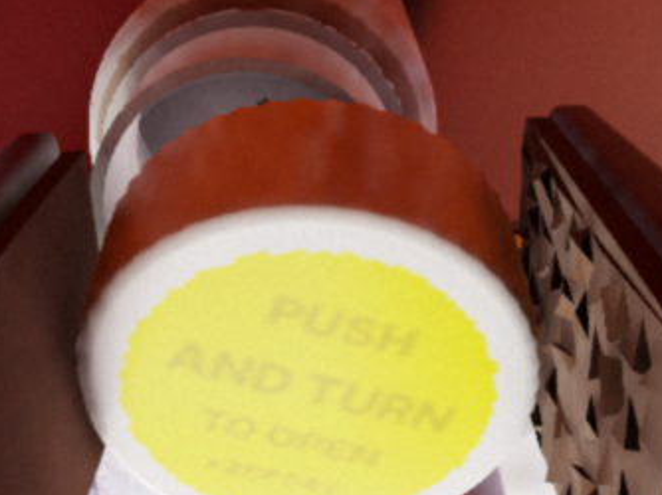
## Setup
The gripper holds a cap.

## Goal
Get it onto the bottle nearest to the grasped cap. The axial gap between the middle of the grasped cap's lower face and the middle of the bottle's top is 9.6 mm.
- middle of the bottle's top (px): (244, 211)
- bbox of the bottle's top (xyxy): [91, 58, 404, 348]
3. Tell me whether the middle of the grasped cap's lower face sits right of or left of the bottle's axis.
right
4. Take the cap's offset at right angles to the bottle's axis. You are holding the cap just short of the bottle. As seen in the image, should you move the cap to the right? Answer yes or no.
No
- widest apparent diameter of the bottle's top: 316 px
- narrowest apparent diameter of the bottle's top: 287 px
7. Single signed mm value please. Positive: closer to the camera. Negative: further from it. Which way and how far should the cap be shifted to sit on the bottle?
2.1
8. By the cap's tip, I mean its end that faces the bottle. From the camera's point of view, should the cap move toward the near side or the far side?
Toward the near side.
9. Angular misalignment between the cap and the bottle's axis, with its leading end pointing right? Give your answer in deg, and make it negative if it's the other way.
-1.7
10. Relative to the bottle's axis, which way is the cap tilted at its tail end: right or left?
right
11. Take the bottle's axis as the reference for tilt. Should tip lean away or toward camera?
away
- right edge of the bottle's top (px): (403, 230)
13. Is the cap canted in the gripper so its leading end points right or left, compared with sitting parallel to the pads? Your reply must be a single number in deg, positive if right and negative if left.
+0.4
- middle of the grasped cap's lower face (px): (310, 283)
